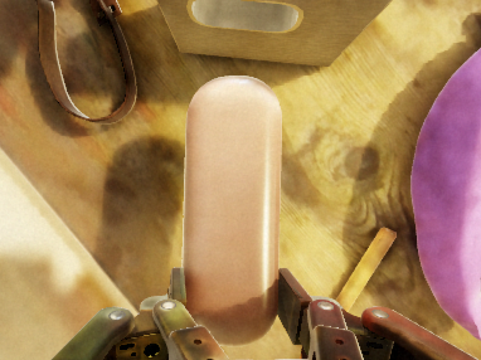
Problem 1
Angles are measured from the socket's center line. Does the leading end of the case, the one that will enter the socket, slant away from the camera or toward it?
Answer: away
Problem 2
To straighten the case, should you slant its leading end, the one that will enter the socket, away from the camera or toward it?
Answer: toward
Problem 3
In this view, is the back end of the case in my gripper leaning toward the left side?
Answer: No
